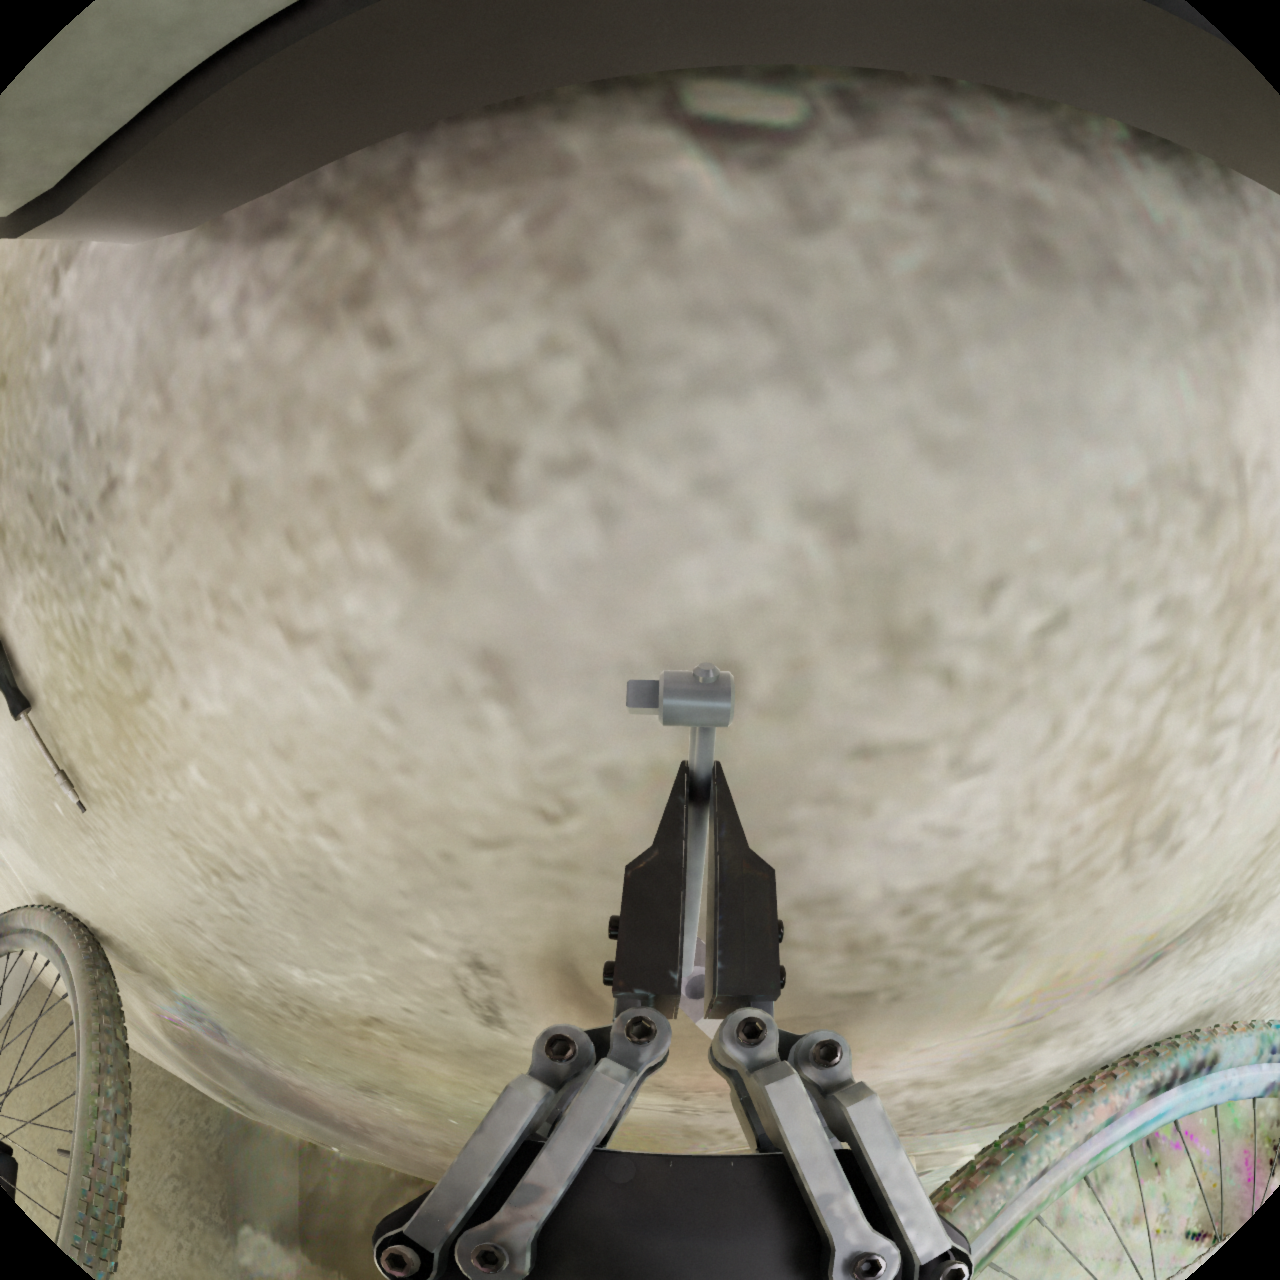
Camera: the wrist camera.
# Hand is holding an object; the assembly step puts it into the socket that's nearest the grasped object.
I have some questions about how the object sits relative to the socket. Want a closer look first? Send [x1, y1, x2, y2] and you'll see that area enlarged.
[620, 930, 720, 1030]
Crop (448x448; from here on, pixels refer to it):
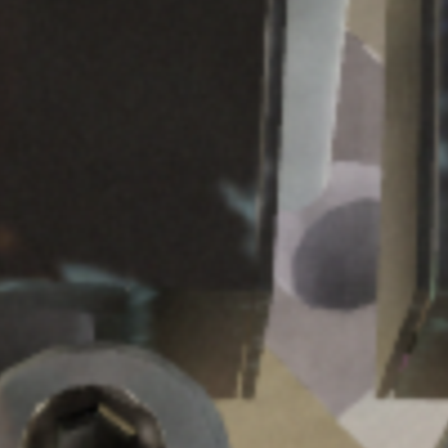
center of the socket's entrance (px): (342, 235)
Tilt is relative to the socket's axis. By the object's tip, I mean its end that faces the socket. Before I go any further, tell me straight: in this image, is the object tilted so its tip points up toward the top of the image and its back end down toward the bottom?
No
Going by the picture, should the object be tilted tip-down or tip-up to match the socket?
tip-up
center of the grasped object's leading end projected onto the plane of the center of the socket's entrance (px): (291, 195)
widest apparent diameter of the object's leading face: 82 px
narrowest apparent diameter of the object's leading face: 63 px
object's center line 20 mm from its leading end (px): (299, 29)
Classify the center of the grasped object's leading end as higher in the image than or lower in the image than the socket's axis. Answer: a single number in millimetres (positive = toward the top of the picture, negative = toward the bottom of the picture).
3.7
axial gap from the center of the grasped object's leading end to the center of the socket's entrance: 2.3 mm
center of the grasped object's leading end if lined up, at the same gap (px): (337, 228)
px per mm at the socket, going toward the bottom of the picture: 12.5
